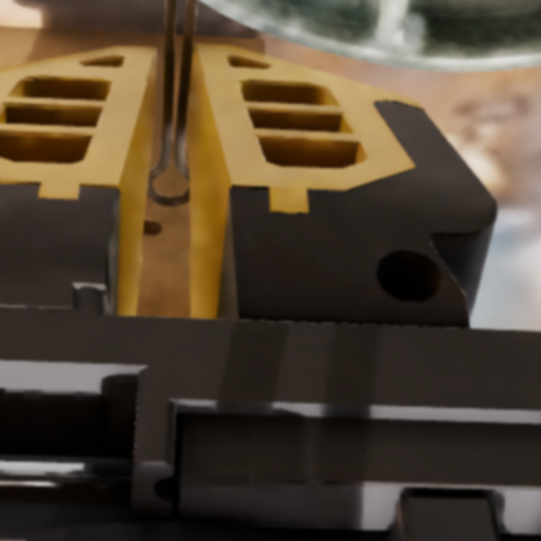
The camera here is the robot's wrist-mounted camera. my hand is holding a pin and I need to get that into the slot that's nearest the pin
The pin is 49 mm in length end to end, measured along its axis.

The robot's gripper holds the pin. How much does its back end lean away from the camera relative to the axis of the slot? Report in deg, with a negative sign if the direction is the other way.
+2
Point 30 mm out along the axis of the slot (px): [133, 68]
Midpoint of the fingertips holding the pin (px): [176, 88]
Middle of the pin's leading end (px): [169, 205]
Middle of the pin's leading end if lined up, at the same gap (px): [129, 204]
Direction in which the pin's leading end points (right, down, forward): [-0.08, 0.79, 0.61]
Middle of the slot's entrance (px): [129, 226]
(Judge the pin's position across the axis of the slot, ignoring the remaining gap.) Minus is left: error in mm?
5.9 mm
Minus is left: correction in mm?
-5.9 mm
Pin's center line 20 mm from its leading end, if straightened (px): [175, 100]
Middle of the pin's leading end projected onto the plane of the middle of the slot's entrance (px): [168, 227]
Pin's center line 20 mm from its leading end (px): [175, 98]
